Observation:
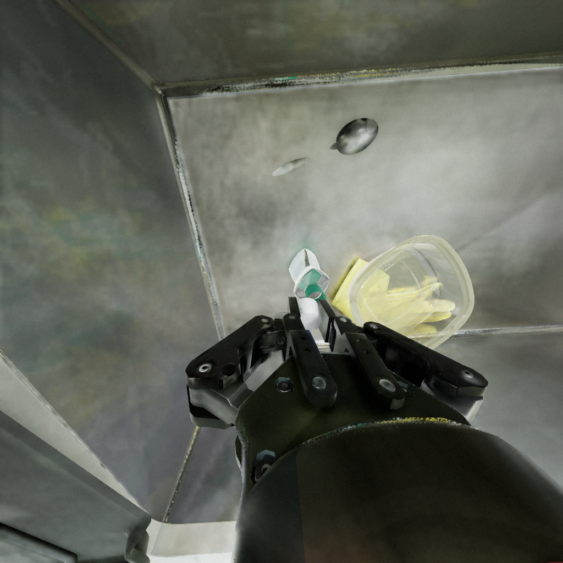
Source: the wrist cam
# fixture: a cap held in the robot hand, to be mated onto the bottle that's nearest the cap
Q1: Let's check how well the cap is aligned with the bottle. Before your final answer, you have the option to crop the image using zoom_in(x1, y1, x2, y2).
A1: zoom_in(250, 250, 350, 350)
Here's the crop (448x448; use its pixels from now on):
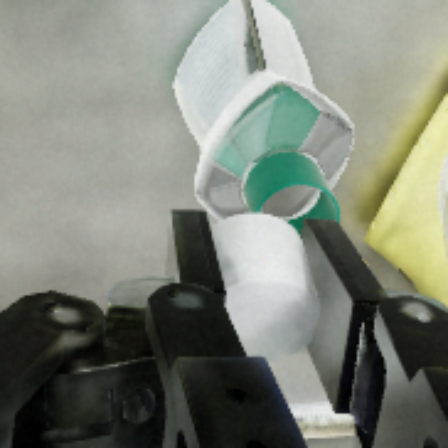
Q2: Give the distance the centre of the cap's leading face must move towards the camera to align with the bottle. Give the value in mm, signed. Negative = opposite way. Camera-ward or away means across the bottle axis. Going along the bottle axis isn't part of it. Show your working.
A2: Leading end at [247, 256], bottle at [297, 220]
Gap along the axis ≈ 22.2 mm
Pushed straight on, it lands at [233, 204]
Its miss has a component of 34.3 px closer to the camera
Scale that way ≈ 3.78 px/mm
Offset = 34.3 / 3.78 = 9.1 mm
Final answer: -9.1
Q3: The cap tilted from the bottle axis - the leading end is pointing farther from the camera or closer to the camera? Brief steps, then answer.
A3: Leading end at [247, 256]
10 mm back along its center line: [254, 291]
If it were straight, that would be at [255, 284]
The difference has a component of 6.9 px farther from the camera
At about 4.33 px/mm, that's 6.9 / 4.33 = 1.6 mm
Its back end leans asin(1.6 / 10) = 9° that way, so its leading end points closer to the camera
Final answer: Closer
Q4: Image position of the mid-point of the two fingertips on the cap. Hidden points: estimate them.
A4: [244, 266]
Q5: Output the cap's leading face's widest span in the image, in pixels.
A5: 113 px
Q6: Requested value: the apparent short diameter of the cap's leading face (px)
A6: 84 px
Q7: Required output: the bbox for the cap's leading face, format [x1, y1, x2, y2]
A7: [191, 212, 303, 297]
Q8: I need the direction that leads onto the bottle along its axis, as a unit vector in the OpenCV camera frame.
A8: [-0.02, -0.40, 0.91]
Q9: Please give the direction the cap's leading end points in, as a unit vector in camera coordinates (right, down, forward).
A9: [-0.03, -0.55, 0.83]
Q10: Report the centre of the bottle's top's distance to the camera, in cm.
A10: 19.3 cm
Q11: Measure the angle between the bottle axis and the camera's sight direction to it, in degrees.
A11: 32 deg
